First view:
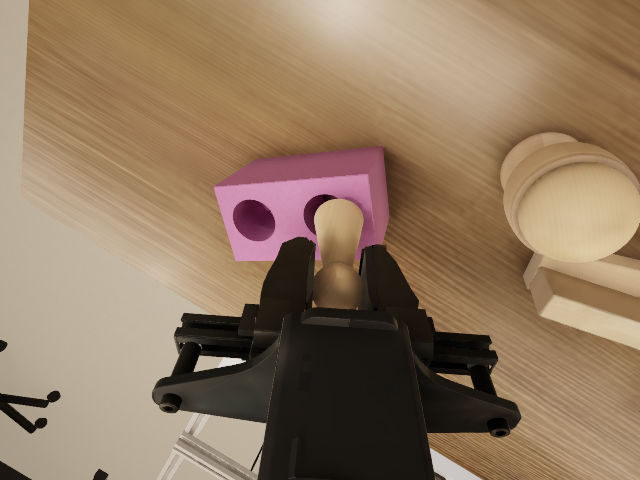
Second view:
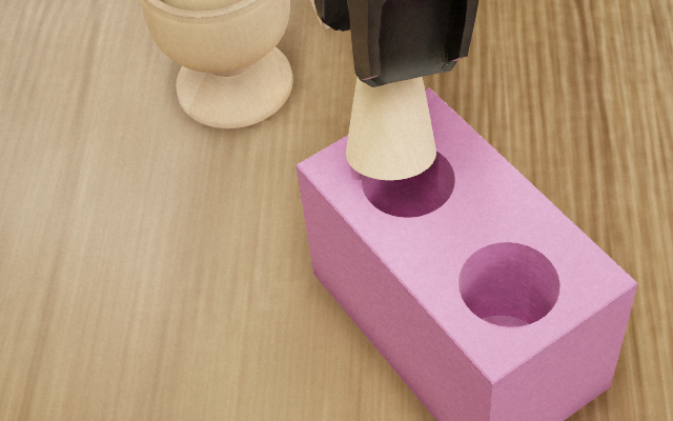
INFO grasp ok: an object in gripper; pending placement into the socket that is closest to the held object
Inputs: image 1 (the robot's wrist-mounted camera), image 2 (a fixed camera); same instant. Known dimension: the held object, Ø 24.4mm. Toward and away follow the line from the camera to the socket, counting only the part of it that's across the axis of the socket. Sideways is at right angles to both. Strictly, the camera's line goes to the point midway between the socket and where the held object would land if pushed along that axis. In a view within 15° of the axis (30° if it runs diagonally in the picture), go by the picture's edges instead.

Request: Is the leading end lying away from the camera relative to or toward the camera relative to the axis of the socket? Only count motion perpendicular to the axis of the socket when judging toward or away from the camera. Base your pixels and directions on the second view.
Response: Away
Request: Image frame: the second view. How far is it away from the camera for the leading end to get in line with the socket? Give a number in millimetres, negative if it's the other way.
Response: -5.9
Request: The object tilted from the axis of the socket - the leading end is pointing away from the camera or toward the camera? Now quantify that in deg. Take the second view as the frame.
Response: Toward, 14°
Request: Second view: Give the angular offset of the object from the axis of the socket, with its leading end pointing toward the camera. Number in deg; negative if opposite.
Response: 14
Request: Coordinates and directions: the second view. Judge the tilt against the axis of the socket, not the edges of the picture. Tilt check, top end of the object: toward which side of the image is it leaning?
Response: Right
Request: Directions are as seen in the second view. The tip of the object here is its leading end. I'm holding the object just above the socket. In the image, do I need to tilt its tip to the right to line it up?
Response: Yes
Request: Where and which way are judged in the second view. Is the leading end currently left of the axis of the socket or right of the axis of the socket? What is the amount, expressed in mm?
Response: Left, 4.3 mm
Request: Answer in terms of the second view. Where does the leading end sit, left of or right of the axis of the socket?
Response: Left
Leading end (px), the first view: [338, 220]
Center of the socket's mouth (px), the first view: [326, 217]
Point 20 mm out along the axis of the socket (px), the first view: [316, 234]
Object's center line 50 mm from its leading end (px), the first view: [337, 289]
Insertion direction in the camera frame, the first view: [0.27, -0.45, 0.85]
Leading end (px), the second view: [390, 153]
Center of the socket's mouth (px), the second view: [408, 179]
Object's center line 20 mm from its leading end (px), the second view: [389, 91]
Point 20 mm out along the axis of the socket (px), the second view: [406, 131]
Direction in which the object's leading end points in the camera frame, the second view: [0.05, 0.78, 0.63]
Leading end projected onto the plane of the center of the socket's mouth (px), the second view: [391, 163]
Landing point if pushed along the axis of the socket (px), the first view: [340, 216]
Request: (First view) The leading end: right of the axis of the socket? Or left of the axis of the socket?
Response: Right
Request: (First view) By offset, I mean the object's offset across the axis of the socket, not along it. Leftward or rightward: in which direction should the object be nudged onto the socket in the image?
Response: Leftward
